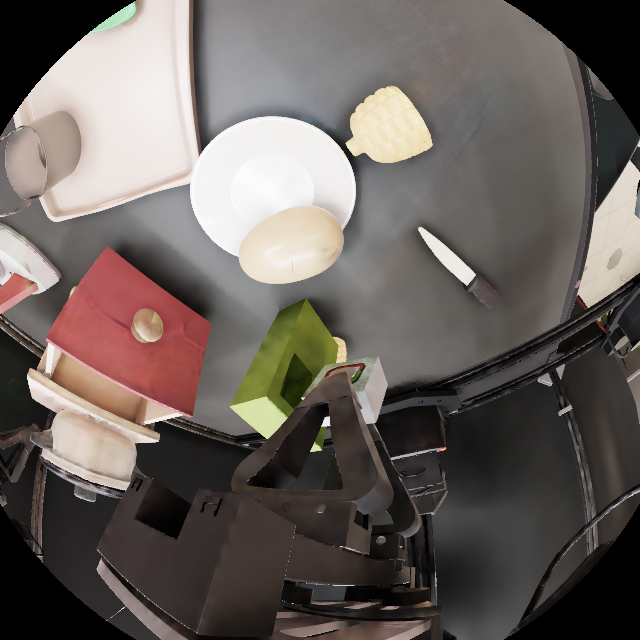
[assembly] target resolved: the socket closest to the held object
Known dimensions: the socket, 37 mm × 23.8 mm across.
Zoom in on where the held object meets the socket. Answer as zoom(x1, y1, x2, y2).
zoom(250, 300, 420, 470)
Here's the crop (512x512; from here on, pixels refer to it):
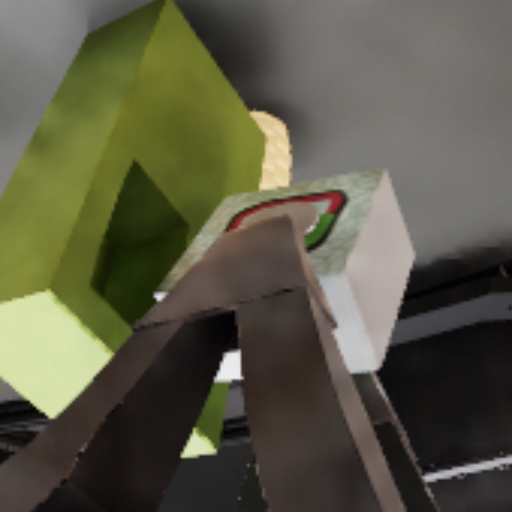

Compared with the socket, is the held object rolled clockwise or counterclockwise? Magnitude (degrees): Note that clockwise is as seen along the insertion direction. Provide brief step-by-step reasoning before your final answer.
Across its leading end, its midline runs from (191, 241) to (229, 325)
Matched to the socket, that would run from (186, 250) to (234, 315)
So it's rolled about 15° clockwise
Answer: clockwise, 15°

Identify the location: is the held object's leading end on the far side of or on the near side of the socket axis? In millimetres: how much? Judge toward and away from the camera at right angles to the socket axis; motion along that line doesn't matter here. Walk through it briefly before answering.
Leading end at (211, 284), socket at (145, 252)
Gap along the axis ≈ 12.6 mm
Pushed straight in, it lands at (159, 299)
Its miss has a component of 0.3 px to the near side
Scale that way ≈ 2.63 px/mm
Offset = 0.3 / 2.63 = 0.1 mm
Answer: near side, 0.1 mm

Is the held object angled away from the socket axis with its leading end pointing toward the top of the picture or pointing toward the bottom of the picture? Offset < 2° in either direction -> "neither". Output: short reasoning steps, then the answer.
Leading end at (211, 284)
30 mm back along its center line: (352, 267)
If it were straight, that would be at (349, 241)
The difference has a component of 25.2 px toward the bottom of the picture
At about 5.44 px/mm, that's 25.2 / 5.44 = 4.6 mm
Its back end leans asin(4.6 / 30) = 9° that way, so its leading end points toward the top of the picture
Answer: up

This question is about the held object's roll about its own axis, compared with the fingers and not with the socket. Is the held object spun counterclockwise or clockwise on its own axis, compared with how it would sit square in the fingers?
clockwise

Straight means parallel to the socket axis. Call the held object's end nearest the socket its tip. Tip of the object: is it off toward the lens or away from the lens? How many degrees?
Away from the lens, 3°

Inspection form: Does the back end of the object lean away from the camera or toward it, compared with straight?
The back end leans 3° toward the camera.

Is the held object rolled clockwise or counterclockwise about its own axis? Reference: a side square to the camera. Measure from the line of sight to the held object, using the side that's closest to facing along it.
counterclockwise

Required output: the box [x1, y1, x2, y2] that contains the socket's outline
[87, 155, 191, 356]

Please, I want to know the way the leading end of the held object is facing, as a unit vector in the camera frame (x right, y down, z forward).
[-0.85, 0.23, 0.48]

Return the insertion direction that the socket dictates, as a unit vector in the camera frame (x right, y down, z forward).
[-0.84, 0.38, 0.39]
